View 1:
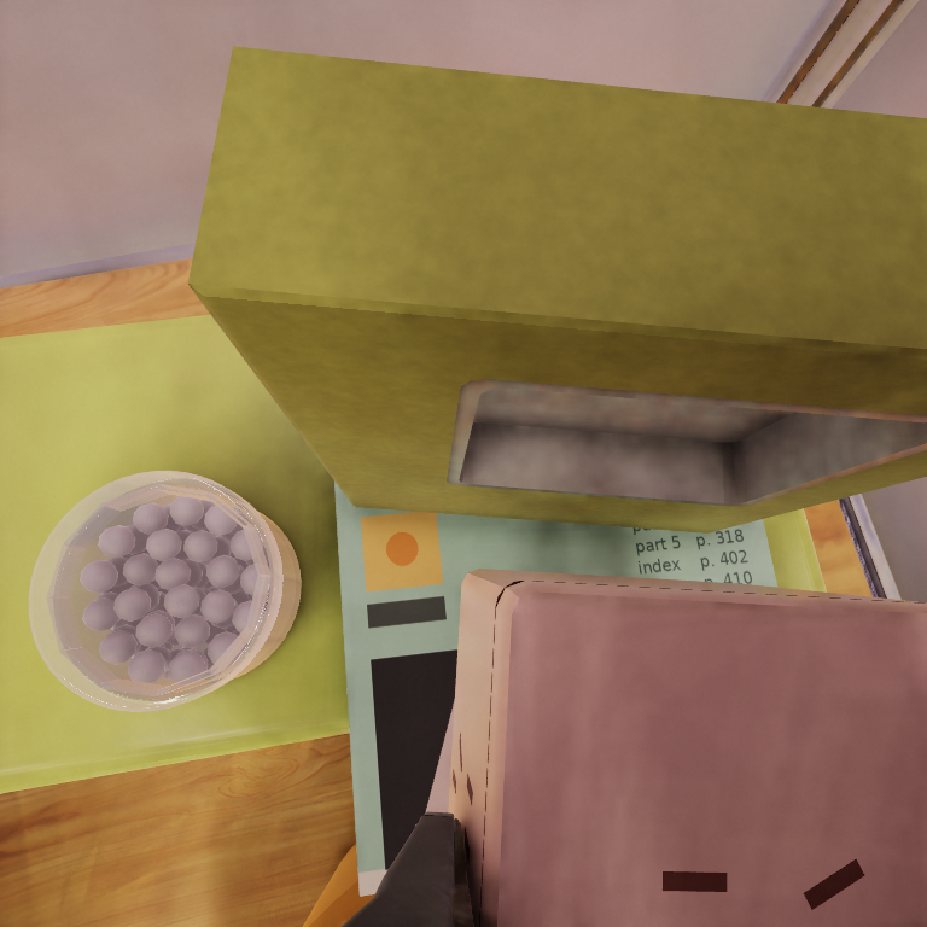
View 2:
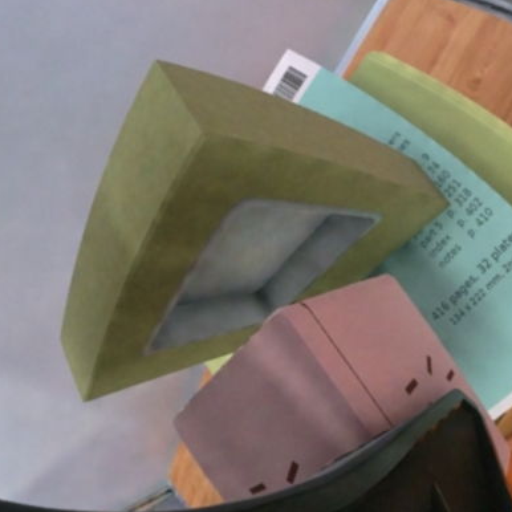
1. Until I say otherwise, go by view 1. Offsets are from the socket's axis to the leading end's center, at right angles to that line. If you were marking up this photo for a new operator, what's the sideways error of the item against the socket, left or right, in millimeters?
Right, 2.8 mm

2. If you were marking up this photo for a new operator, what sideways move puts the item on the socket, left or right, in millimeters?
Left, 2.8 mm

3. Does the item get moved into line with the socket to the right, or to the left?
left

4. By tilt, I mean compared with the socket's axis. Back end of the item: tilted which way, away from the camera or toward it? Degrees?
Away from the camera, 5°

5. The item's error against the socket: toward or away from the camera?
Toward
